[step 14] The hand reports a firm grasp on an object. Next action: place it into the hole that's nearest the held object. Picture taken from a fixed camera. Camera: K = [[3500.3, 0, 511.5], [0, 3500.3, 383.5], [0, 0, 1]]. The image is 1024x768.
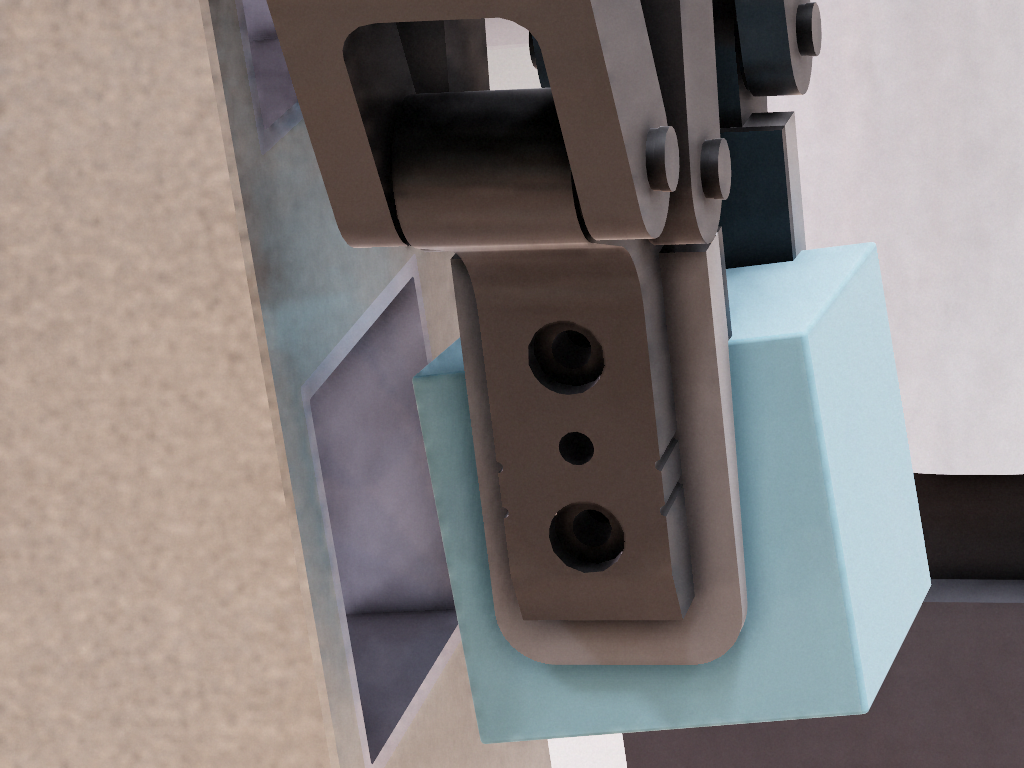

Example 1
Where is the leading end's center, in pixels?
(499, 505)
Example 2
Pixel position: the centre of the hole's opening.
(393, 511)
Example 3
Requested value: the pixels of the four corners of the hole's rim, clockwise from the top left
(414, 274), (467, 609), (371, 766), (309, 399)
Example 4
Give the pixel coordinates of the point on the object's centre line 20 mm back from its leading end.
(707, 484)
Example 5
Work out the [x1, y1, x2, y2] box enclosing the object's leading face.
[409, 283, 578, 746]
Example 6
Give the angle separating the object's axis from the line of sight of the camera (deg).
72.1
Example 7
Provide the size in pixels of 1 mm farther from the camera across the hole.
3.1
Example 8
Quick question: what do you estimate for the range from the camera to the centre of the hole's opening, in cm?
32.7 cm
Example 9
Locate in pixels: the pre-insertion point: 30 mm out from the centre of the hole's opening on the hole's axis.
(708, 494)
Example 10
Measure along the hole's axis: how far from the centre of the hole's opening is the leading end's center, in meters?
0.0102 m
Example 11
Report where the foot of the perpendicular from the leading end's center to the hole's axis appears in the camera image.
(498, 505)
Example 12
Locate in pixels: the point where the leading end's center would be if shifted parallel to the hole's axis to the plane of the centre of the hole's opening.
(394, 511)
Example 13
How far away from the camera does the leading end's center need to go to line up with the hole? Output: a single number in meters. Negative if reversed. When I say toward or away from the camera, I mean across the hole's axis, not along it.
-0.0002
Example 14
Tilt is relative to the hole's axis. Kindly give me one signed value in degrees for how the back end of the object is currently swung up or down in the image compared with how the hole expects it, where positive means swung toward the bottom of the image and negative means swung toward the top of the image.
-2.5°
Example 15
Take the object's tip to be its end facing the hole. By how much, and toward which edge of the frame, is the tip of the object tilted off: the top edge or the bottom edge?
2.5° toward the bottom edge
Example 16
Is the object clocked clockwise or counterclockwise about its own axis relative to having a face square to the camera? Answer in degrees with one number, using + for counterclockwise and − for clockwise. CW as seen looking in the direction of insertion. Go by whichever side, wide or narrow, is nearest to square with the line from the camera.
15.1
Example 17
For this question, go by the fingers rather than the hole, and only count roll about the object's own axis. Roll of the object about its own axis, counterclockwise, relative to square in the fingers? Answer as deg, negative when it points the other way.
-5.3
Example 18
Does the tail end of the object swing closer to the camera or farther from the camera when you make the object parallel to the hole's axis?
farther
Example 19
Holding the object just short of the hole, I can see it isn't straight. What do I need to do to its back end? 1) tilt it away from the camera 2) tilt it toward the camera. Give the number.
1
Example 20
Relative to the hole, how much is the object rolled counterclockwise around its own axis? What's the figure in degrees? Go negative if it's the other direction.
-4.4
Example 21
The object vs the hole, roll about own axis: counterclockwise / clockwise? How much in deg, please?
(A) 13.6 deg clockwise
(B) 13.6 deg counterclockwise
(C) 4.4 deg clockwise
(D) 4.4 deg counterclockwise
C
